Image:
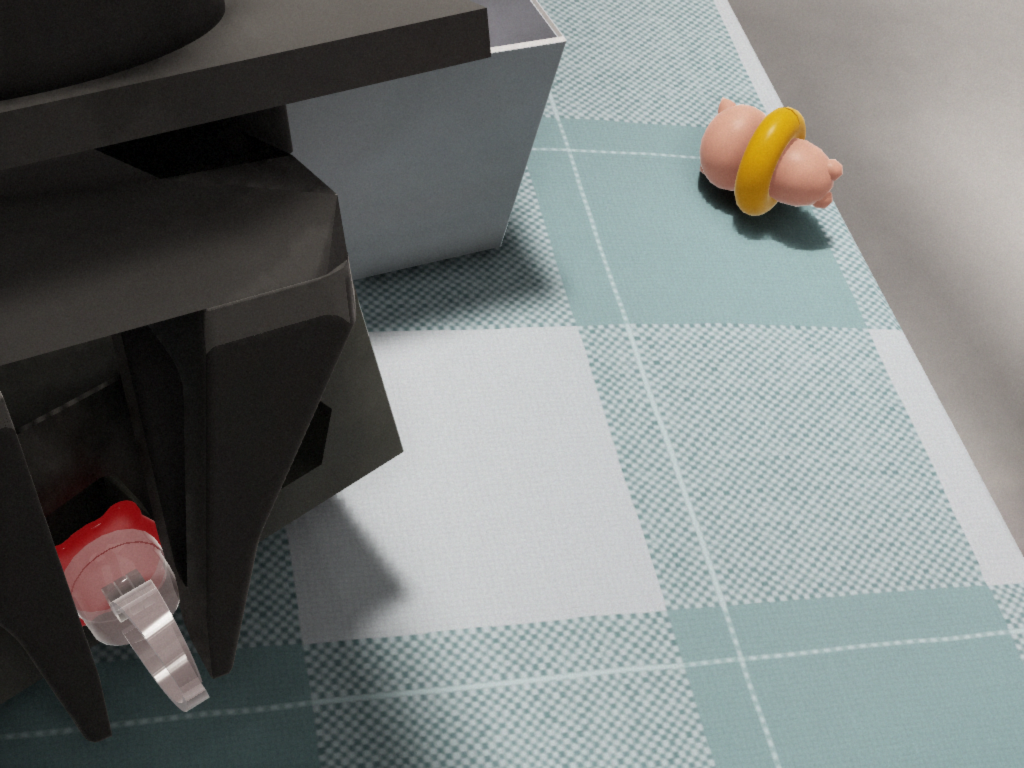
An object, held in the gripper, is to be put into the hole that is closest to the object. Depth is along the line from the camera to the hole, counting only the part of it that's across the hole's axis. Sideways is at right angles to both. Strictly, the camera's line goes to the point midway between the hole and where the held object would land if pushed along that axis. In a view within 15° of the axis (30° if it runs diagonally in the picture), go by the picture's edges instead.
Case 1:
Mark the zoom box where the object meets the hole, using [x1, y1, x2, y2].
[0, 418, 350, 768]
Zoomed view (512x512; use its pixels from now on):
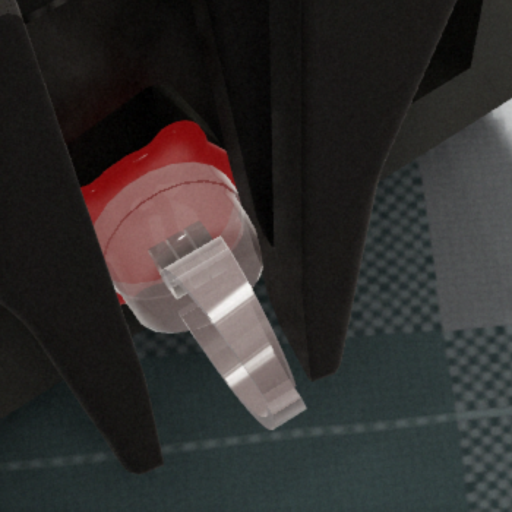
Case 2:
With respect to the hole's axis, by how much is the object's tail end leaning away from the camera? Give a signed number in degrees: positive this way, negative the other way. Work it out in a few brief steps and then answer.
If it were straight, the object would be seen about 35° from end-on
It's seen about 48° from end-on
Its tail end leans 48 - 35 = 13° away from the camera, so its leading end points toward the camera
=> 13
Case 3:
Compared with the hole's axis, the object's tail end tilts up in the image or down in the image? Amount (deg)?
Down, 8°
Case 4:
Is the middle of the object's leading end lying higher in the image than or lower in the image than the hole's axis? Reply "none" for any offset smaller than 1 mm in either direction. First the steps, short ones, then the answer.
Leading end at [148, 205], hole at [138, 192]
Gap along the axis ≈ 3.3 mm
Pushed straight in, it lands at [136, 193]
Its miss has a component of 2.2 px down in the image
Scale that way ≈ 9.35 px/mm
Offset = 2.2 / 9.35 = 0.2 mm
=> none
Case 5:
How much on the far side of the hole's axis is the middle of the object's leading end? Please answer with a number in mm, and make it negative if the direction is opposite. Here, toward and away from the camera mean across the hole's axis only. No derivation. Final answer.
-0.1
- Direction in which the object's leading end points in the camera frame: [-0.59, -0.54, 0.59]
